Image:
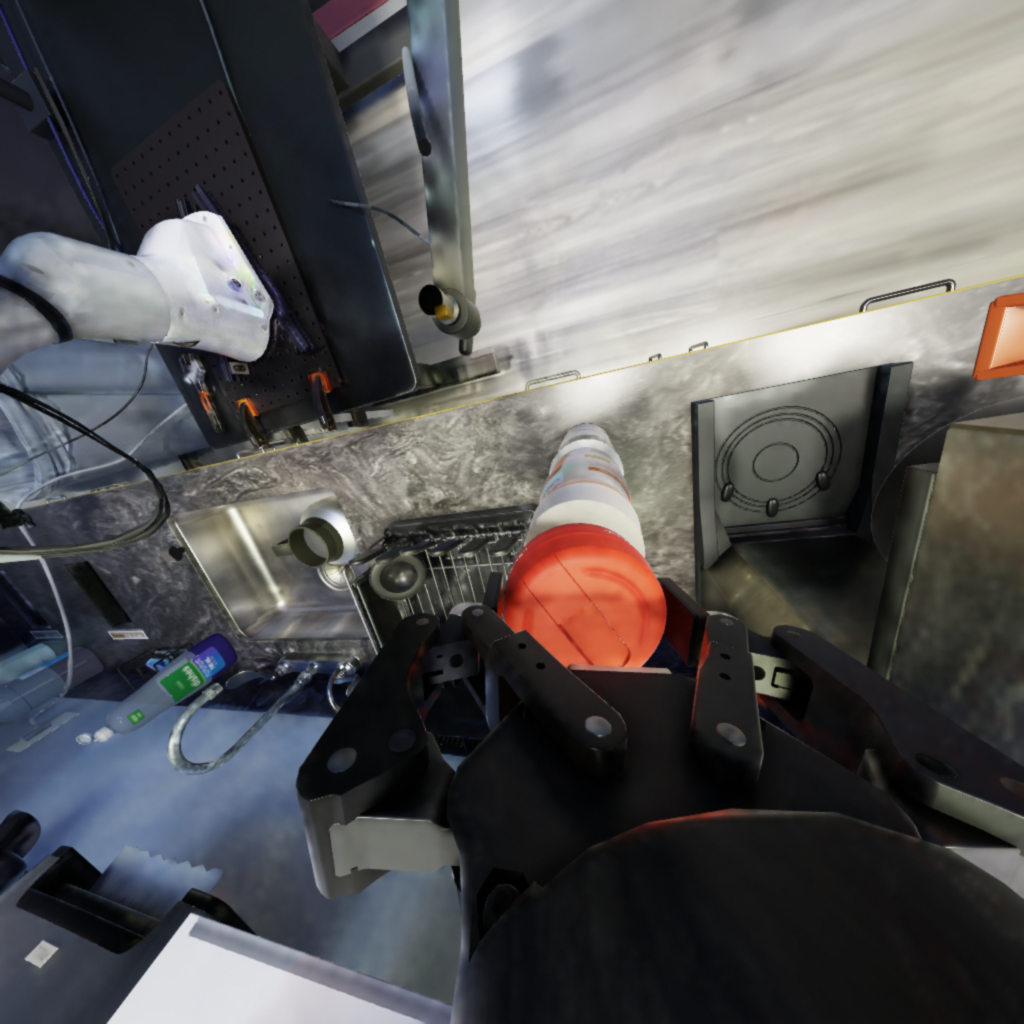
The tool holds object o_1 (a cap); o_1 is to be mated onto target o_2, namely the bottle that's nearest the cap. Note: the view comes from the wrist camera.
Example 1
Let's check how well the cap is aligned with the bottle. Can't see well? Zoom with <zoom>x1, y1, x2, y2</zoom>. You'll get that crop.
<zoom>450, 410, 700, 660</zoom>
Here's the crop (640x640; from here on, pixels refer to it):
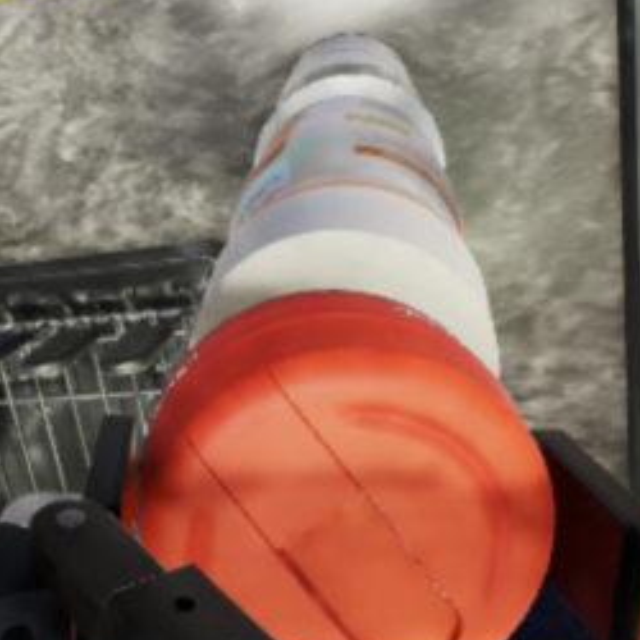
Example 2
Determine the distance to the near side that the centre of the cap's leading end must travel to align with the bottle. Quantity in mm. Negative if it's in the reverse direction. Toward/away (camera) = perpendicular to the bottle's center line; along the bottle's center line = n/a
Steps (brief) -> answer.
Leading end at (319, 460), bottle at (335, 378)
Gap along the axis ≈ 12.1 mm
Pushed straight on, it lands at (321, 428)
Its miss has a component of 50.7 px to the far side
Scale that way ≈ 3.96 px/mm
Offset = 50.7 / 3.96 = 12.8 mm
Answer: +12.8
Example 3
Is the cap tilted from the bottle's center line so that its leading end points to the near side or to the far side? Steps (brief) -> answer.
Leading end at (319, 460)
30 mm back along its center line: (347, 550)
If it were straight, that would be at (314, 561)
The difference has a component of 12.1 px to the near side
At about 4.61 px/mm, that's 12.1 / 4.61 = 2.6 mm
Its tail end leans asin(2.6 / 30) = 5° that way, so its leading end points to the far side
Answer: Far side
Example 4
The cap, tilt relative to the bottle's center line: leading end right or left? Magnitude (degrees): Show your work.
Leading end at (319, 460)
30 mm back along its center line: (347, 550)
If it were straight, that would be at (314, 561)
The difference has a component of 33.3 px right
At about 5.93 px/mm, that's 33.3 / 5.93 = 5.6 mm
Its tail end leans asin(5.6 / 30) = 11° that way, so its leading end points left
Answer: Left, 11 degrees
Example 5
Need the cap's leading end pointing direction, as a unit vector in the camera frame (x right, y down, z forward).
[0.03, -0.28, 0.96]
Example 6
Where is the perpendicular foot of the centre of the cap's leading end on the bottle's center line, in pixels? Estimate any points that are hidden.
(334, 408)
